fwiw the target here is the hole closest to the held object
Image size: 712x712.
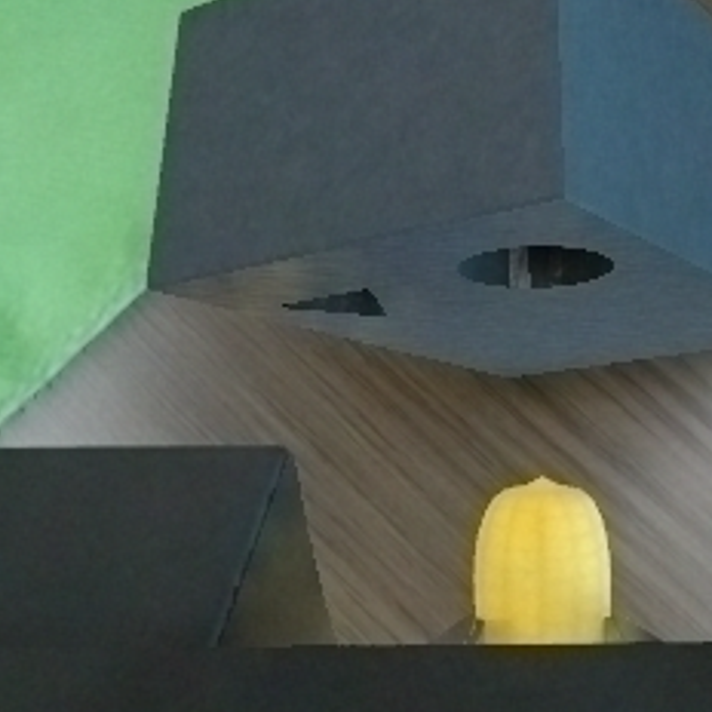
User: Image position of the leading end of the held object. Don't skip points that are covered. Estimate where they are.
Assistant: (541, 476)
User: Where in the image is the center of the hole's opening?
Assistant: (535, 268)
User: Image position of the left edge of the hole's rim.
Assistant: (456, 270)
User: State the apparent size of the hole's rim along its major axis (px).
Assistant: 156 px
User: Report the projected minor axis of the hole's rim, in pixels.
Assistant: 41 px
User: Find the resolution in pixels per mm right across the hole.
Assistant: 6.9
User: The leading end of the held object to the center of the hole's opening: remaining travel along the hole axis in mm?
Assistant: 28.0 mm
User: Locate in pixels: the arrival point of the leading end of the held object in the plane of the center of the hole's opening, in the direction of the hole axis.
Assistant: (536, 273)
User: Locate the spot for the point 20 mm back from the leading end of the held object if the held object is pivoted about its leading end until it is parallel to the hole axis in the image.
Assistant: (545, 641)
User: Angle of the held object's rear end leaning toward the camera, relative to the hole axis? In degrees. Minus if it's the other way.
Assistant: -12.2
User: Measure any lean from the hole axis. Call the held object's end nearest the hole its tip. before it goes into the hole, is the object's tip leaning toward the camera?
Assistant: yes
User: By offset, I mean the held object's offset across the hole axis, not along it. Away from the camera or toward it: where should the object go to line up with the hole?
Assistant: Toward it
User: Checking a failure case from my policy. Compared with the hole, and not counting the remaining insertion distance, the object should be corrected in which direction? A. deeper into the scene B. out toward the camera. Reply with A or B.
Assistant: B
